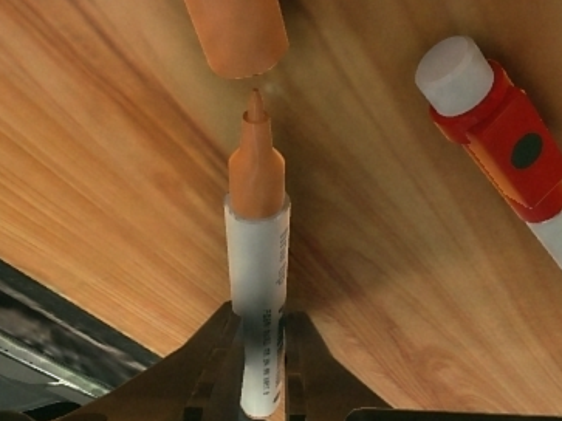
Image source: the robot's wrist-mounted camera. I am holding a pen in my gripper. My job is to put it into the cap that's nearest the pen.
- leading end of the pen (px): (255,89)
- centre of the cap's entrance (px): (249,55)
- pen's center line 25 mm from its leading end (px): (257,203)
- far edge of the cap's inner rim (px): (243,37)
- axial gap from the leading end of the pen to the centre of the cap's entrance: 4.7 mm
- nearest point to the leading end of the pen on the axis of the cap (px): (257,81)
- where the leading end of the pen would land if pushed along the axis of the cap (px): (247,63)
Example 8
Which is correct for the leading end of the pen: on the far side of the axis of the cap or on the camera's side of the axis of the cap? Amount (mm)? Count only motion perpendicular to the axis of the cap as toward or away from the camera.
2.0 mm to the camera's side
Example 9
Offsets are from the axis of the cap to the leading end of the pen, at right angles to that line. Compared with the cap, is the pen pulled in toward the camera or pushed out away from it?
Pulled in
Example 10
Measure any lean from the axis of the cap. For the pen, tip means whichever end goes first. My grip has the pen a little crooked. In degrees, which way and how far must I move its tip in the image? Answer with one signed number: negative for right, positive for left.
15°
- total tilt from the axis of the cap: 15°
